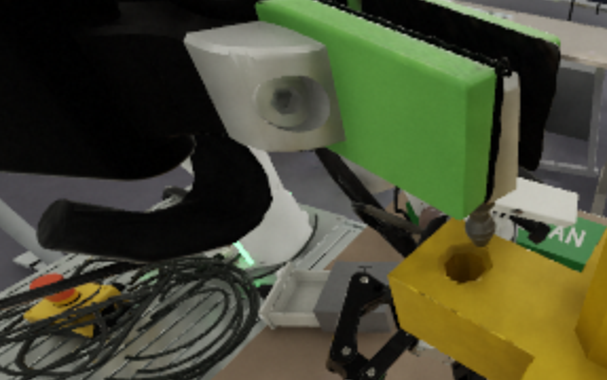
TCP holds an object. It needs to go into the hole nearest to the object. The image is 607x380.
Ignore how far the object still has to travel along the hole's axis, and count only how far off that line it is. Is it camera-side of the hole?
No.
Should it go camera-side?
Yes.
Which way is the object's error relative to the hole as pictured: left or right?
Right
